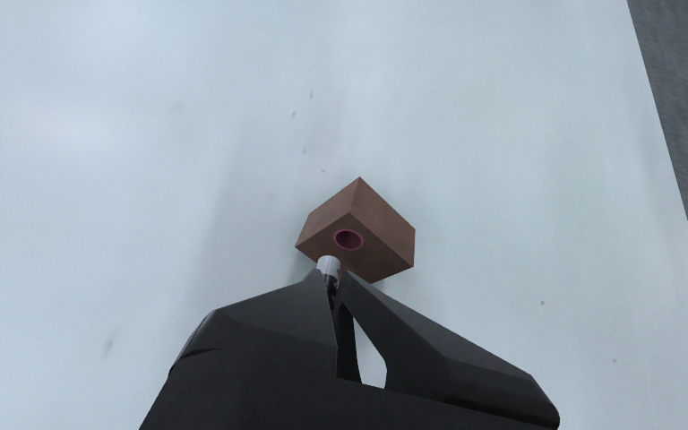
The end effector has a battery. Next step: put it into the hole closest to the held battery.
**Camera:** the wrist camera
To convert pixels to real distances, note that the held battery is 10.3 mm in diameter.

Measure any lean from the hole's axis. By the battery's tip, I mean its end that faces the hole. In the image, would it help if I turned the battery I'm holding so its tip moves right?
Yes
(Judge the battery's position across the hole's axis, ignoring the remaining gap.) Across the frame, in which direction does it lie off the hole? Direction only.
left
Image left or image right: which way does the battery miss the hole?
Image left
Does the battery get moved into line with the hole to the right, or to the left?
right
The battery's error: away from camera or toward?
Away from the camera.
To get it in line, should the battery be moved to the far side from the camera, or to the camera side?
To the camera side, 2.4 mm.
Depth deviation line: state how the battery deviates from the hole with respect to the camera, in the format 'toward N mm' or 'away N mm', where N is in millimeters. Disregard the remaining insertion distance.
away 2.4 mm
